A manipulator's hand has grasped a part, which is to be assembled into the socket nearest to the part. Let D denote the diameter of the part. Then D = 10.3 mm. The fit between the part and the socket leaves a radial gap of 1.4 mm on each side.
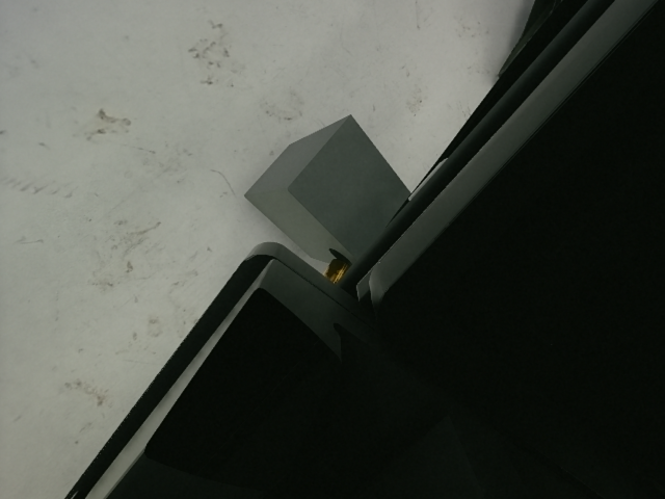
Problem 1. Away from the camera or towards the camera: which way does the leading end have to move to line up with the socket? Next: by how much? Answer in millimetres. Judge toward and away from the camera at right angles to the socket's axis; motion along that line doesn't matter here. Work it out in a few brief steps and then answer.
Leading end at (342, 265), socket at (340, 257)
Gap along the axis ≈ 2.7 mm
Pushed straight in, it lands at (346, 260)
Its miss has a component of 1.0 px towards the camera
Scale that way ≈ 0.52 px/mm
Offset = 1.0 / 0.52 = 1.9 mm
Answer: 1.9 mm away
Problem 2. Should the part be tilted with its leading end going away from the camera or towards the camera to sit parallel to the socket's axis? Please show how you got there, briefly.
If it were straight, the part would be seen about 78° from end-on
It's seen about 64° from end-on
Its rear end leans 78 - 64 = 14° towards the camera, so its leading end points away from the camera
Answer: towards
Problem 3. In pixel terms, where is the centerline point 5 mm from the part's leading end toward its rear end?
(337, 274)
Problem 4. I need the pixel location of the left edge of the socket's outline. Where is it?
(329, 248)
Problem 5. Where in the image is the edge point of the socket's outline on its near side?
(342, 254)
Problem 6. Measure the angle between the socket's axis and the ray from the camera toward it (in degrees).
77
